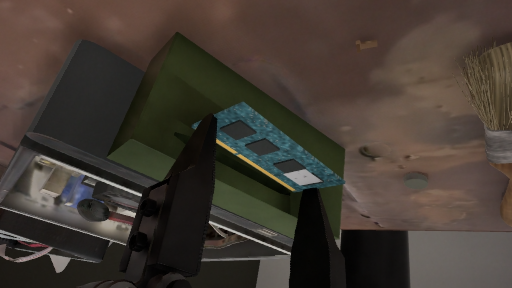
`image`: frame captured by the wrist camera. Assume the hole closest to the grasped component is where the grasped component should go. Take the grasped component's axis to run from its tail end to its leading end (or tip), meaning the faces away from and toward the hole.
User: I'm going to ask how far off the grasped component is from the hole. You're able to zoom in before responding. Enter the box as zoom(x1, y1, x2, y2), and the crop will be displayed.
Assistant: zoom(160, 60, 360, 260)
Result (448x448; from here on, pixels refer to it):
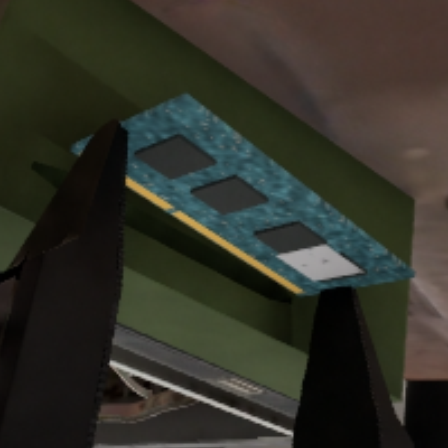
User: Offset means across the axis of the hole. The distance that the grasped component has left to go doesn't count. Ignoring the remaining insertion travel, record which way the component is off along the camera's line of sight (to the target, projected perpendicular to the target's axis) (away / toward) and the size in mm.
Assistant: Away, 2.0 mm
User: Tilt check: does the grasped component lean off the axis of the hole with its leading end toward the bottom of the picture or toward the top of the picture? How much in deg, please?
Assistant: Up, 4 deg
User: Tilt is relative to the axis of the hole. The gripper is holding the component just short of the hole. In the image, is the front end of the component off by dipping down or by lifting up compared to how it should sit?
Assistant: up
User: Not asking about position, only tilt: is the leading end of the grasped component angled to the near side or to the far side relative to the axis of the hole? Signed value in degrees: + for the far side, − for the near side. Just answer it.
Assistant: -5
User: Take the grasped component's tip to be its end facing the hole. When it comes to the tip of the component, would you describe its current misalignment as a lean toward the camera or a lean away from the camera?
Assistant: Toward
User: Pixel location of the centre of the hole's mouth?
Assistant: (176, 240)
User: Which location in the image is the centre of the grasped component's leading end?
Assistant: (199, 230)
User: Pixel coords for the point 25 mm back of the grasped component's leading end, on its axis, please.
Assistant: (295, 204)
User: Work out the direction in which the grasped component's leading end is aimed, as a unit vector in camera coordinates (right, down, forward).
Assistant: [-0.72, 0.23, 0.66]
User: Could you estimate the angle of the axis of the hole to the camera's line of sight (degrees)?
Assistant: 39 deg
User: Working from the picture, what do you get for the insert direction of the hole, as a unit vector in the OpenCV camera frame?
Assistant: [-0.64, 0.27, 0.72]
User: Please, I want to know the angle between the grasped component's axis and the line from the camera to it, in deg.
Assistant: 47 deg
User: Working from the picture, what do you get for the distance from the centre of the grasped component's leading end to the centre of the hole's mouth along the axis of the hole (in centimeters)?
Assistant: 0.57 cm
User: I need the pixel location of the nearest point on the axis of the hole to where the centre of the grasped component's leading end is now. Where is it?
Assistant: (193, 233)
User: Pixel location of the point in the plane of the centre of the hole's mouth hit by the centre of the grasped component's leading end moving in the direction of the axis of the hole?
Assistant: (182, 236)
